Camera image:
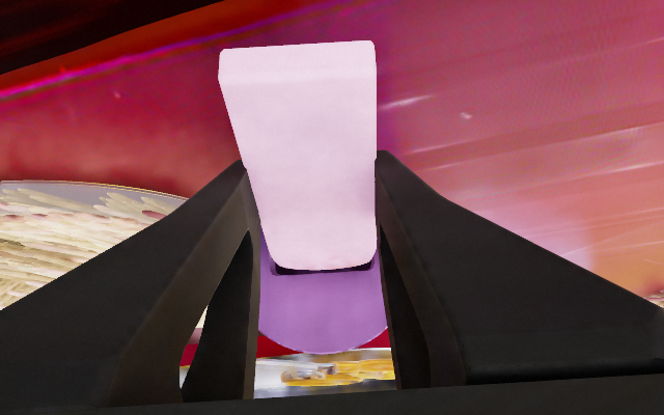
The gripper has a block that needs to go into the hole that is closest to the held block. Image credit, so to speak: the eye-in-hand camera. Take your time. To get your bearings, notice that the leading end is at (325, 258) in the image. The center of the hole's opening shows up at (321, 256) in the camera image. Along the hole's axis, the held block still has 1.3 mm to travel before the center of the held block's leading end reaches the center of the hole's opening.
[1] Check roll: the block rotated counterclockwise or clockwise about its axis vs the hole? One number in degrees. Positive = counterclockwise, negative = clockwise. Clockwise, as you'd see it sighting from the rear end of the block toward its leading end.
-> -1
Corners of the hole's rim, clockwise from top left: (268, 243), (372, 237), (374, 270), (270, 276)

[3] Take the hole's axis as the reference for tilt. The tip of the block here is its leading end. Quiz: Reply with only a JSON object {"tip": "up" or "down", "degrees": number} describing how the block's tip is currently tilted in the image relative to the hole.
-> {"tip": "down", "degrees": 26}

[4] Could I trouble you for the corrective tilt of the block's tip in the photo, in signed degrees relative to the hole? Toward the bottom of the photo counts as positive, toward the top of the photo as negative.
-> -26°
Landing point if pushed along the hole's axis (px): (325, 258)
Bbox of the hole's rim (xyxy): [268, 237, 374, 276]

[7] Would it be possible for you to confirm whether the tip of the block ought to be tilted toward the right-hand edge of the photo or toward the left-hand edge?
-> It ought to be tilted toward the left-hand edge.
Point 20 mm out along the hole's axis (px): (319, 255)

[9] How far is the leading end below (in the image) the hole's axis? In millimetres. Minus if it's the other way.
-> 0

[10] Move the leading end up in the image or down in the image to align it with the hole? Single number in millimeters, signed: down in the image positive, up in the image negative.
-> 0
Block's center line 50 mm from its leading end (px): (305, 126)

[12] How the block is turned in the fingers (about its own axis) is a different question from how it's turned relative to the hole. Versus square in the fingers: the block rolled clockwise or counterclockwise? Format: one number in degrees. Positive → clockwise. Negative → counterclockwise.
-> 1
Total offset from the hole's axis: 1 mm
